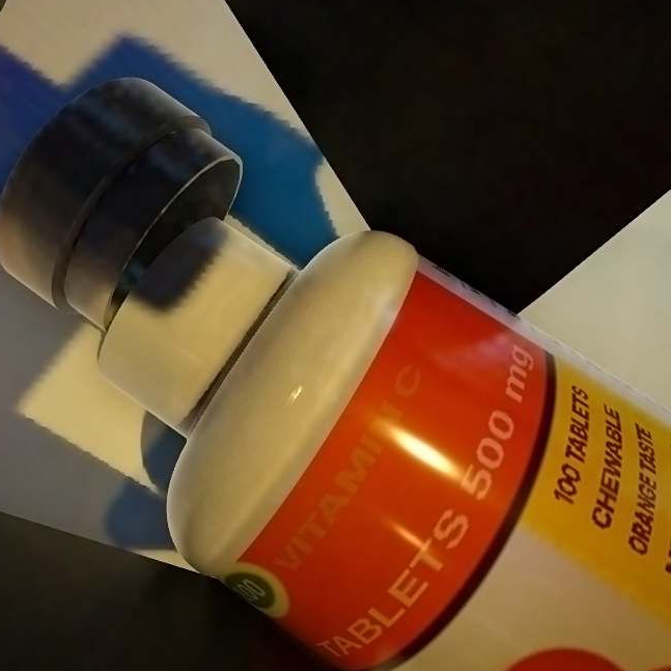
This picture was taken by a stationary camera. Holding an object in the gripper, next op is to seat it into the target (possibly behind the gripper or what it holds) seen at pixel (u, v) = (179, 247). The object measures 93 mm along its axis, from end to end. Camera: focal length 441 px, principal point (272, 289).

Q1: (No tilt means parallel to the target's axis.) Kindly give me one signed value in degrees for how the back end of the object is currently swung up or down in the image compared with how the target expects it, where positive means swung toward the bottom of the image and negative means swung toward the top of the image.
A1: -2°
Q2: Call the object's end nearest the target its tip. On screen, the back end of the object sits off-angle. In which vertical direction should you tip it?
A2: Down
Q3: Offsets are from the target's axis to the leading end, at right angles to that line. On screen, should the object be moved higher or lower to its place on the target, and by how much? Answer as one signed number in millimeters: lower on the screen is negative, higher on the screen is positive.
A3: +8.2 mm
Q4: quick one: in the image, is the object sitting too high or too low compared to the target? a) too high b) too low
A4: b
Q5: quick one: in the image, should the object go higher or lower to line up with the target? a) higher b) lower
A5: a
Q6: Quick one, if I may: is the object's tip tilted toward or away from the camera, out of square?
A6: Away
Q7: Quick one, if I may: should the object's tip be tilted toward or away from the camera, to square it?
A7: Toward
